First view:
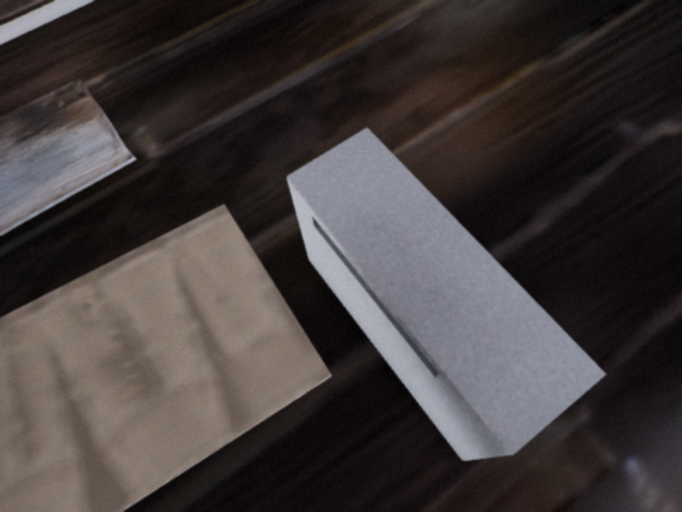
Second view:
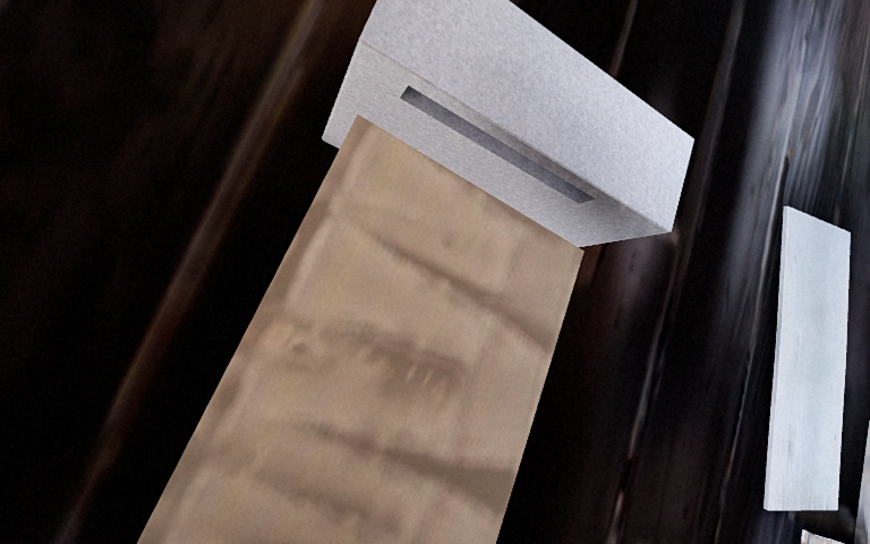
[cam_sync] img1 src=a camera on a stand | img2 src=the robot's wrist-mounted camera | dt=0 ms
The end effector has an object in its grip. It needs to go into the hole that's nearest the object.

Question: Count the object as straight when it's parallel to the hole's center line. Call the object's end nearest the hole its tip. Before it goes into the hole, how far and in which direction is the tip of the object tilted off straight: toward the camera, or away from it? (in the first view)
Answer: 2° away from the camera

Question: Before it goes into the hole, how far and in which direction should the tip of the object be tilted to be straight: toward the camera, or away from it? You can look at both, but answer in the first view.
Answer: 2° toward the camera

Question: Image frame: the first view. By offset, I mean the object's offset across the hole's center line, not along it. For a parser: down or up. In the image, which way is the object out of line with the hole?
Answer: up

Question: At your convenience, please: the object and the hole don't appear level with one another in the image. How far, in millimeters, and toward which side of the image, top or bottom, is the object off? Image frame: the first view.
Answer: Toward the top, 19.4 mm

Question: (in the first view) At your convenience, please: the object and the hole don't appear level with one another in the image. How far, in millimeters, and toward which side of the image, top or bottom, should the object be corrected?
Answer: Toward the bottom, 19.4 mm

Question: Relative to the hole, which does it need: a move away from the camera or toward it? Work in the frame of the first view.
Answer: away

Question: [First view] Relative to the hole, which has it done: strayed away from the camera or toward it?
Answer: toward

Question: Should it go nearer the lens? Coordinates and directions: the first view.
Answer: No

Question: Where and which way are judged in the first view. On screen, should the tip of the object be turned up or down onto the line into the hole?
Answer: up

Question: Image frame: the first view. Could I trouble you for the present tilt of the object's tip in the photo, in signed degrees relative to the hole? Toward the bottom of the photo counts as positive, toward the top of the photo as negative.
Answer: +4°
